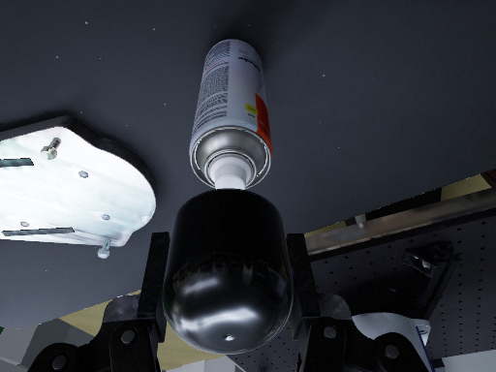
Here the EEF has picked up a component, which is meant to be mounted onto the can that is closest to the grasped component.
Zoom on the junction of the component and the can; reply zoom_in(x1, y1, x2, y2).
zoom_in(100, 80, 360, 340)
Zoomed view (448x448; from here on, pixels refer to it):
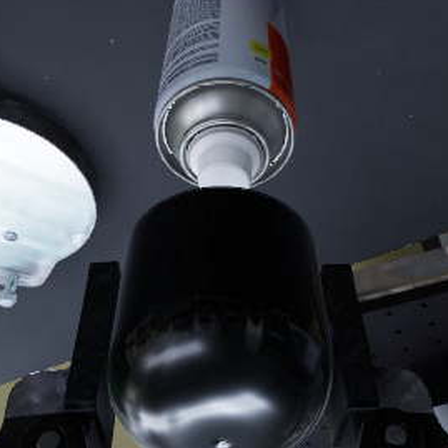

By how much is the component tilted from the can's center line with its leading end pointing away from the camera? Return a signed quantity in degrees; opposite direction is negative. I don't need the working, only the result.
6

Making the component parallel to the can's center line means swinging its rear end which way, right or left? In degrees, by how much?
1 degree left

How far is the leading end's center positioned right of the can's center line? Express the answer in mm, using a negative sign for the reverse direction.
-0.4

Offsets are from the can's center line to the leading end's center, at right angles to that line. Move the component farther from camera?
Yes

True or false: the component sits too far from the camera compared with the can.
False

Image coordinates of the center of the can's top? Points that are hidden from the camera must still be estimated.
[224, 184]

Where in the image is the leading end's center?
[221, 262]

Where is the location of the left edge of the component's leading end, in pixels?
[124, 262]

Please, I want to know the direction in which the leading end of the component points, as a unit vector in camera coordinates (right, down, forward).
[-0.05, -0.59, 0.81]

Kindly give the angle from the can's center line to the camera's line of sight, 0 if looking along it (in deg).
43

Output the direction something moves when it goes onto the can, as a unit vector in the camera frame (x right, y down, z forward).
[-0.02, -0.67, 0.74]

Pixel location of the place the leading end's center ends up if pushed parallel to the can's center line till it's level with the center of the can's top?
[223, 171]

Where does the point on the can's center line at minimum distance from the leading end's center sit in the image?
[222, 275]

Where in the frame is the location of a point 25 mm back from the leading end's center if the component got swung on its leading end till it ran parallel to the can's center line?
[219, 342]
